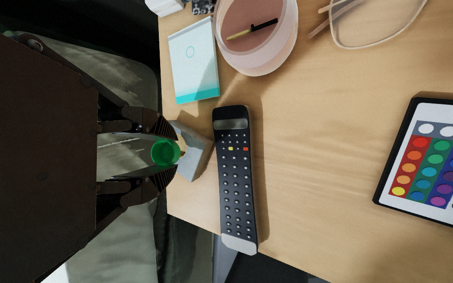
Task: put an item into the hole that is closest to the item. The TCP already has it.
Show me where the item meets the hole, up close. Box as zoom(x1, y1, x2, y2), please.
zoom(130, 100, 230, 200)
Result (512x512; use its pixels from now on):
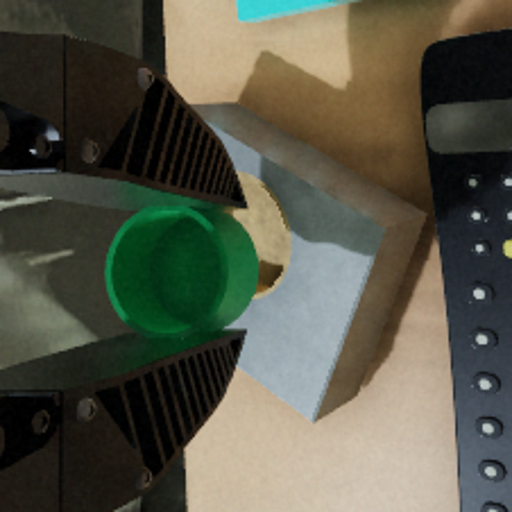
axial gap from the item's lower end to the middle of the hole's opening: 20.6 mm
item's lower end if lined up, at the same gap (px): [178, 251]
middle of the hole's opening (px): [239, 235]
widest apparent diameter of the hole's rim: 121 px
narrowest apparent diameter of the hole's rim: 89 px
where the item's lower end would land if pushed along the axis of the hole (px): [263, 252]
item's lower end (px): [203, 269]
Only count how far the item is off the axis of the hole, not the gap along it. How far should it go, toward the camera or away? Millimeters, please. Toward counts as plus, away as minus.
-6.5 mm
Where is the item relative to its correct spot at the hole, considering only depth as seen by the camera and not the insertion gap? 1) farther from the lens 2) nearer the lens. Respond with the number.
2
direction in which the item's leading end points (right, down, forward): [0.19, 0.04, 0.98]
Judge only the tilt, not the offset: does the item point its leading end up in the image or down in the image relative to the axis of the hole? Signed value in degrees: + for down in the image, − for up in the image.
7.5
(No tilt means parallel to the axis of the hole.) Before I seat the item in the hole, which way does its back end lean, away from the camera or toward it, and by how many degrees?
Toward the camera, by 17.2 degrees.
